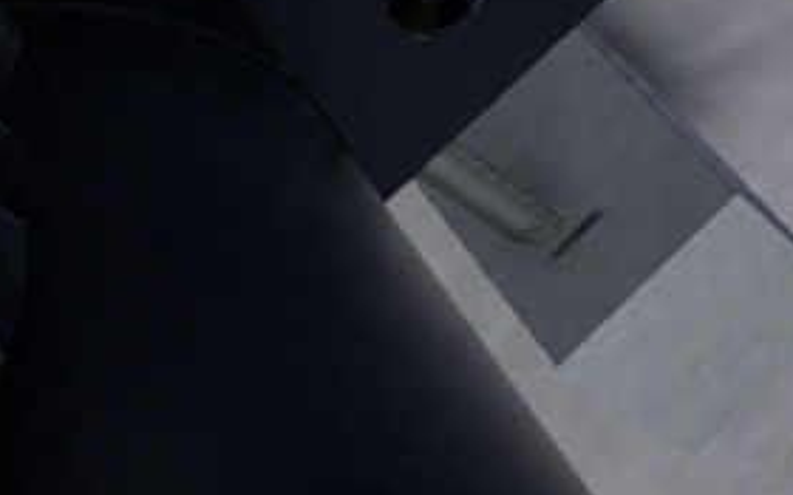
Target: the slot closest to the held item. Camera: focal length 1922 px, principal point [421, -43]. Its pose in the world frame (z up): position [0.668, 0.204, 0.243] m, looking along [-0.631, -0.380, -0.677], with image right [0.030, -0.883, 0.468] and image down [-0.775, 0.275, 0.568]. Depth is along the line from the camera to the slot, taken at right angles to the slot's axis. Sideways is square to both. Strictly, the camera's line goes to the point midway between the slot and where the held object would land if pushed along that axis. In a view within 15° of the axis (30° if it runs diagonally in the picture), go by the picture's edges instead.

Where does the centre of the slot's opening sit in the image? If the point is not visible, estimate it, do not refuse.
[575, 234]
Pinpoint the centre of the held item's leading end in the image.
[547, 237]
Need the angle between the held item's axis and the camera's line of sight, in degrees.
29
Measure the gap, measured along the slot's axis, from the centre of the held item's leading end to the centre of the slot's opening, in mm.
2.5
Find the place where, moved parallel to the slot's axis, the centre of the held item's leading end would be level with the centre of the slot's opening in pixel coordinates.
[554, 242]
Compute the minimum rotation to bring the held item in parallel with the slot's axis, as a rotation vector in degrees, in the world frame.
[-4, 5, 1]
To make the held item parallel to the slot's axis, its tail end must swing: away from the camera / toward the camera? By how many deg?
6° away
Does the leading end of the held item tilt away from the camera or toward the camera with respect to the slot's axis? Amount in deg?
6° away
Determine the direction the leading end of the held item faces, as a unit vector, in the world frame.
[-0.80, -0.59, -0.11]
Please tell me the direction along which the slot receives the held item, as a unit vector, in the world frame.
[-0.79, -0.61, 0.00]
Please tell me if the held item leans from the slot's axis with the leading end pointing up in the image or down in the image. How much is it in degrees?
0°
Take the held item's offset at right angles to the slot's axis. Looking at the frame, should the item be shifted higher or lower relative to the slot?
Higher
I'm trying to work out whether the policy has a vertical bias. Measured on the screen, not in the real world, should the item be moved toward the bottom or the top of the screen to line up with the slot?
Top
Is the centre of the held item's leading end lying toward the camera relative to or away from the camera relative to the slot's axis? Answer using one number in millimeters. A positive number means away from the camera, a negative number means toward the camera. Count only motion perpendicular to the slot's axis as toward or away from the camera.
2.7
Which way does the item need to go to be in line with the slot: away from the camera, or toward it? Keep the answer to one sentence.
It needs to go toward the camera.
